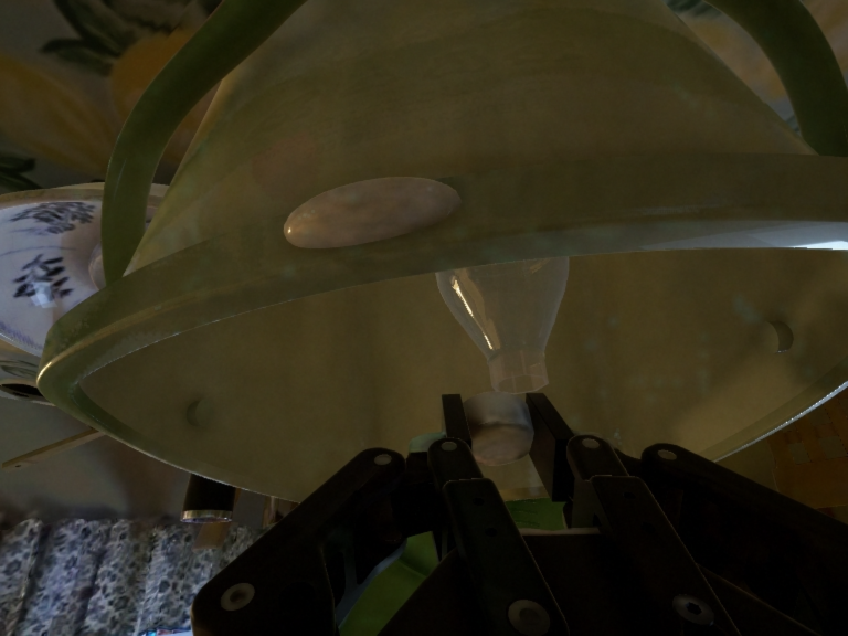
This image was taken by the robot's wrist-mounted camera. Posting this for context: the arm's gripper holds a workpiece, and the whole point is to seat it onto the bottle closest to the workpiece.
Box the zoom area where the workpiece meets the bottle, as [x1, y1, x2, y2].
[370, 290, 580, 500]
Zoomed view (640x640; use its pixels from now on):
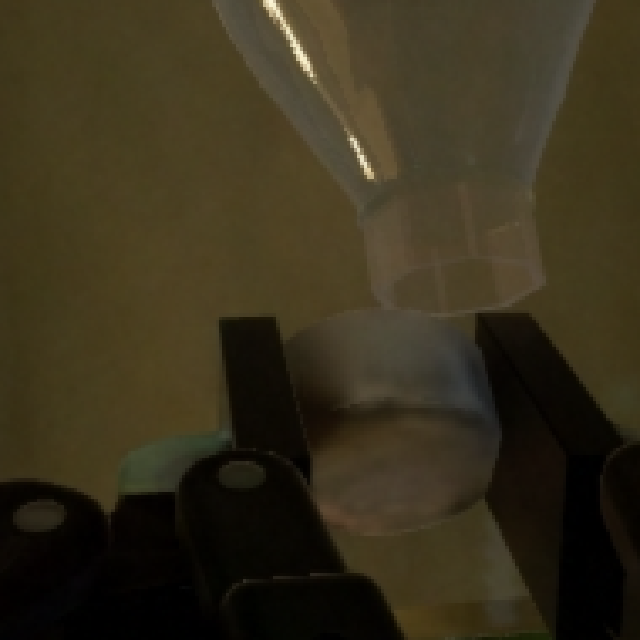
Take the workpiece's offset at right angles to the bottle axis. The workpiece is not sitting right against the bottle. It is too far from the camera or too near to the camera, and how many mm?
Too near to the camera, by 5.0 mm.
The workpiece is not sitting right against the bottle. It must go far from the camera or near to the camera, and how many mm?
Far from the camera, by 5.0 mm.
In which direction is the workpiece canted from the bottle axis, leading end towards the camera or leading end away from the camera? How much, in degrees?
20.8 degrees away
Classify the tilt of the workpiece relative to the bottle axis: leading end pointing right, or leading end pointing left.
Left
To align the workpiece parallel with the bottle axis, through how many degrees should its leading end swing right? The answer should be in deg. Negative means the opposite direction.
2.8
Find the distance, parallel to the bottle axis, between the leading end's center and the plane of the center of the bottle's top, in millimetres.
12.1 mm
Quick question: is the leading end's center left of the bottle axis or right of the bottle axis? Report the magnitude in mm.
12.4 mm left
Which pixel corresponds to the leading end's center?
[372, 376]
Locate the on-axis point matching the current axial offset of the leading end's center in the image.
[472, 377]
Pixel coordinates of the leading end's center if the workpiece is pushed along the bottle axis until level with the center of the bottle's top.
[361, 286]
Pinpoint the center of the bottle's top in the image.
[458, 288]
